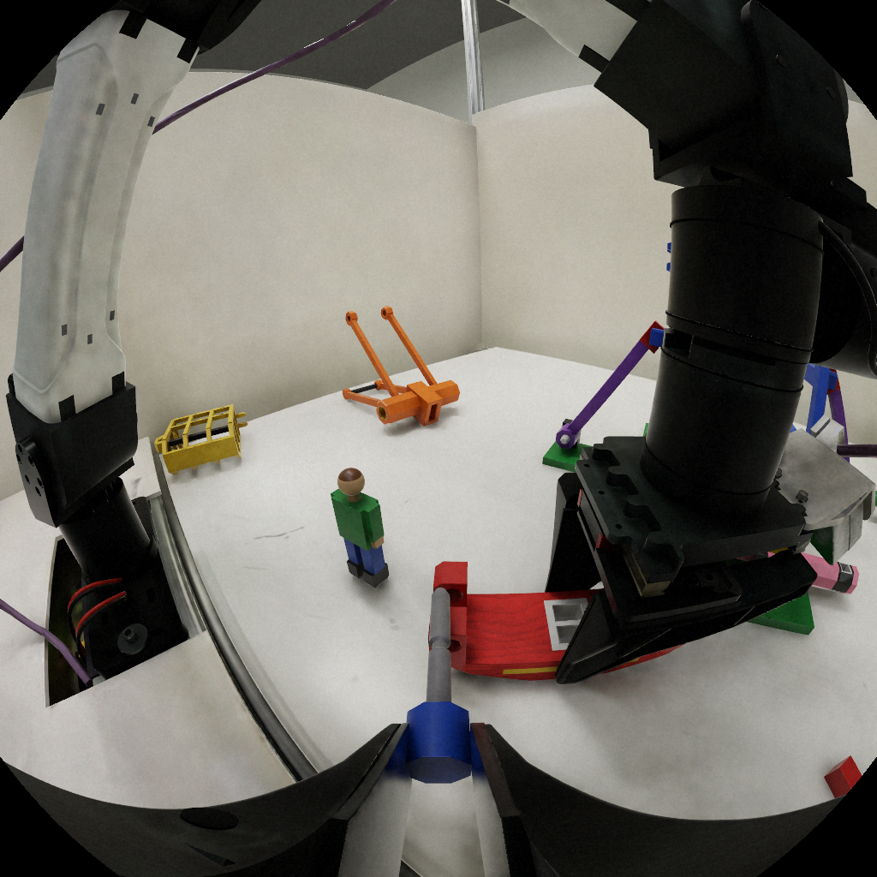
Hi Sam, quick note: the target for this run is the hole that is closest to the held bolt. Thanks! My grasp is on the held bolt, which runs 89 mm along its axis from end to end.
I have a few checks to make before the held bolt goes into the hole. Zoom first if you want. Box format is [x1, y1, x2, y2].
[380, 540, 490, 650]
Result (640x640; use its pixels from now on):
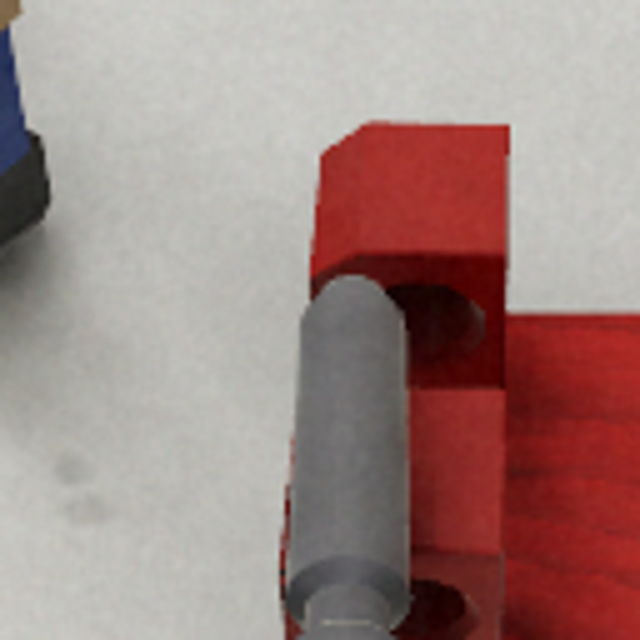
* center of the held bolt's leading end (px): [352, 298]
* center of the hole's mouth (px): [419, 321]
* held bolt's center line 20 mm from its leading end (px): [350, 462]
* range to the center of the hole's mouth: 18.3 cm
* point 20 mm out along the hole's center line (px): [410, 520]
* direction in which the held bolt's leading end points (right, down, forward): [0.01, -0.22, 0.98]
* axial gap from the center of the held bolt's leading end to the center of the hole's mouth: 6 mm
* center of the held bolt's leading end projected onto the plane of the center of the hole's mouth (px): [357, 243]
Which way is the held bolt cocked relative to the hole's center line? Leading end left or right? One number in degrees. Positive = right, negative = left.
-2
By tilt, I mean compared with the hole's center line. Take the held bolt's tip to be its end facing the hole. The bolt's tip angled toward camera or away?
away
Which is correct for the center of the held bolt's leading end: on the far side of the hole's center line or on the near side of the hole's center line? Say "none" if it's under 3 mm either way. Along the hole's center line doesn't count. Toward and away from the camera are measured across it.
near side
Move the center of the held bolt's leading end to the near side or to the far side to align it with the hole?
far side
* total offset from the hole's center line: 11 mm
